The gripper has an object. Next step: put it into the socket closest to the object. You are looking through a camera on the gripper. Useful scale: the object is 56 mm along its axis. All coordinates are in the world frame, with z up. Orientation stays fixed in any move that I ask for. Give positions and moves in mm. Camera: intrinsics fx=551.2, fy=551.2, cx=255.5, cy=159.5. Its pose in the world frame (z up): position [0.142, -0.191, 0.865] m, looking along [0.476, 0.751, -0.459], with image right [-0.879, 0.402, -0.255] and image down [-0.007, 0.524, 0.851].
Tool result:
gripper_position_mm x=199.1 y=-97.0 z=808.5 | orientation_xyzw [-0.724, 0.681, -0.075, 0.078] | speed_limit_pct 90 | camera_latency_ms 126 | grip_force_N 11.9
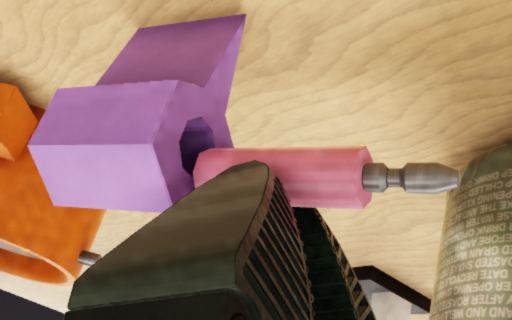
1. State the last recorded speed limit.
90%
